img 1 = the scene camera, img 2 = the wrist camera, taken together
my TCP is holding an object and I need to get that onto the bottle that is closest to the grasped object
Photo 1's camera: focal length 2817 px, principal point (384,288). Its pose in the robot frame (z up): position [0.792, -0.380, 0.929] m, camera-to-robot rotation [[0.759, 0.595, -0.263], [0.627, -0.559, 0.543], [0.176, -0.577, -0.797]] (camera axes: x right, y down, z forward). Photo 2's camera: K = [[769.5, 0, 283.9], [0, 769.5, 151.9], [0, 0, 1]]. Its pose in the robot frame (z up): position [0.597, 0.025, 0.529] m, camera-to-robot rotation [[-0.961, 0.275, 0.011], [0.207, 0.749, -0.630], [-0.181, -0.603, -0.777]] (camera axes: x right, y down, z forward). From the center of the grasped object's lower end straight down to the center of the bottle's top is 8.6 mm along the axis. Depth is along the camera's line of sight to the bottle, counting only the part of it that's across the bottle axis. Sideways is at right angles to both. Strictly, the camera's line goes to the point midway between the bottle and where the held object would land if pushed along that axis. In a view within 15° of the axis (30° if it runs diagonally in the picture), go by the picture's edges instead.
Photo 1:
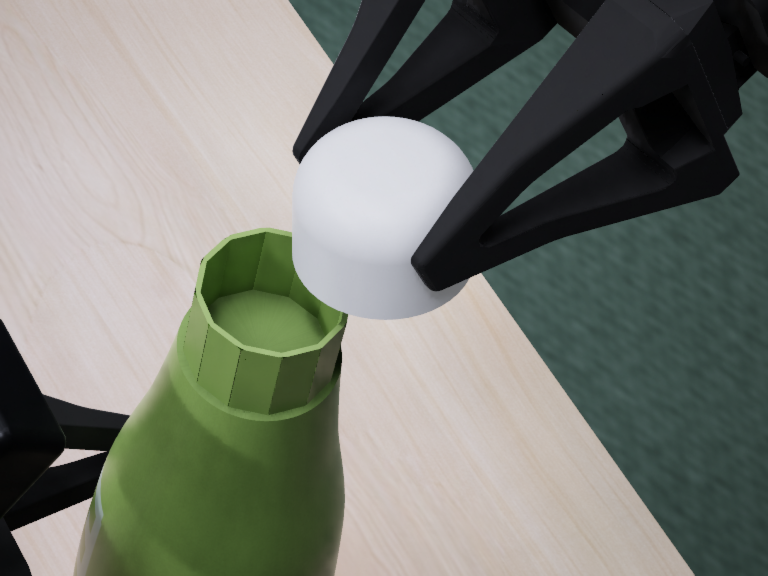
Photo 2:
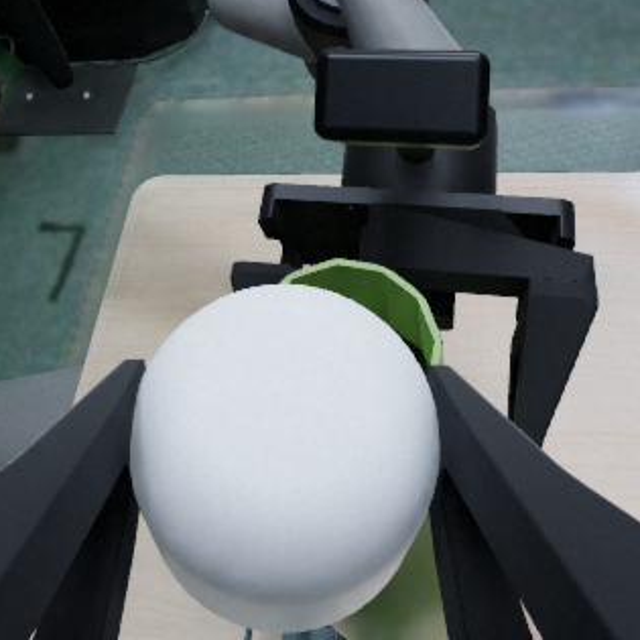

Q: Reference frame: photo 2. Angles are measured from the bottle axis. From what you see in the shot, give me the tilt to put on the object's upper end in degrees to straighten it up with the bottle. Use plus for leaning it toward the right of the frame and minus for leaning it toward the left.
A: -12°

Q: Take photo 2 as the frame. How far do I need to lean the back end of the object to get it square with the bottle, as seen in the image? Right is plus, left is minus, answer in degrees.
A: -12°

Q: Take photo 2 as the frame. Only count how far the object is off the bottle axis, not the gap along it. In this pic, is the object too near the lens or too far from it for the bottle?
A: Too near
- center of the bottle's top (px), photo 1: (274,290)
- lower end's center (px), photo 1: (383,253)
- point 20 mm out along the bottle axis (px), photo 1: (286,240)
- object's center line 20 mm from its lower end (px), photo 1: (385,192)
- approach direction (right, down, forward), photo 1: [-0.18, 0.58, 0.80]
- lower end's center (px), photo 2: (282,474)
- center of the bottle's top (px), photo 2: (339,346)
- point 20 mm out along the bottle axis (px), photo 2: (324,297)
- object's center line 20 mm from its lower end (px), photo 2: (286,427)
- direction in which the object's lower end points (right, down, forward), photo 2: [-0.02, 0.64, 0.77]
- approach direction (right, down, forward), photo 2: [0.18, 0.60, 0.78]
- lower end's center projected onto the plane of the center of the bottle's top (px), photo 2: (292,488)
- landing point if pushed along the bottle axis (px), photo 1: (377,274)

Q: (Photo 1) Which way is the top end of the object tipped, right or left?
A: It's tipped left.

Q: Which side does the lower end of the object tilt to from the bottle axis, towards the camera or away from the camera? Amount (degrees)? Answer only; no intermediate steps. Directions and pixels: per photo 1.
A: 6° towards

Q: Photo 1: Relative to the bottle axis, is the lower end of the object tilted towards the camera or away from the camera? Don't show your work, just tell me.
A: towards
